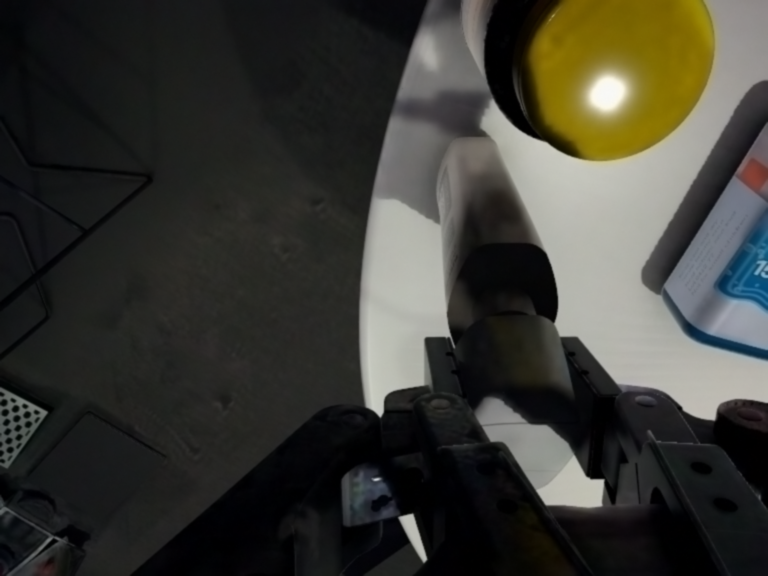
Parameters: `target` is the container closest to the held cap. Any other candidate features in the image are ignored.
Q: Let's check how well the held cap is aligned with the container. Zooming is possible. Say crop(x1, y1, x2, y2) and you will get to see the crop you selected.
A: crop(370, 250, 590, 470)
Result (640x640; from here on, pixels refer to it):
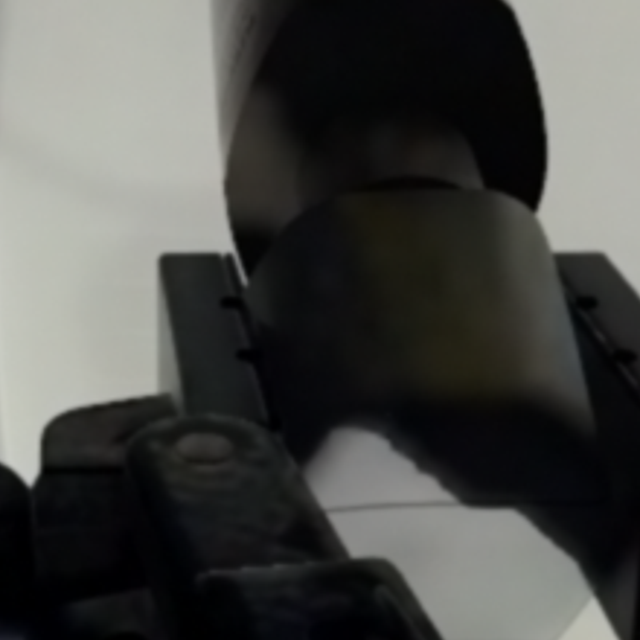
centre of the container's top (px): (406, 255)
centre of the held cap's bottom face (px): (389, 359)
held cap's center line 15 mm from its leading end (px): (417, 495)
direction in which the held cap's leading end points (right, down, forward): [-0.01, -0.68, 0.73]
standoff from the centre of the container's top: 0.0064 m
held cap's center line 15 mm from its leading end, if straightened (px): (414, 473)
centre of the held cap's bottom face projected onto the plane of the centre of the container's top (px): (380, 316)
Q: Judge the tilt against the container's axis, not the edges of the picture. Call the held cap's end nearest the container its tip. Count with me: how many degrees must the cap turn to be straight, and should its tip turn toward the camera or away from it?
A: 11 degrees, away from the camera.
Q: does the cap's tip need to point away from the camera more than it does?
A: yes
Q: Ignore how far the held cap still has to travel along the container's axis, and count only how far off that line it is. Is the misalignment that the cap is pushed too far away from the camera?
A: Yes
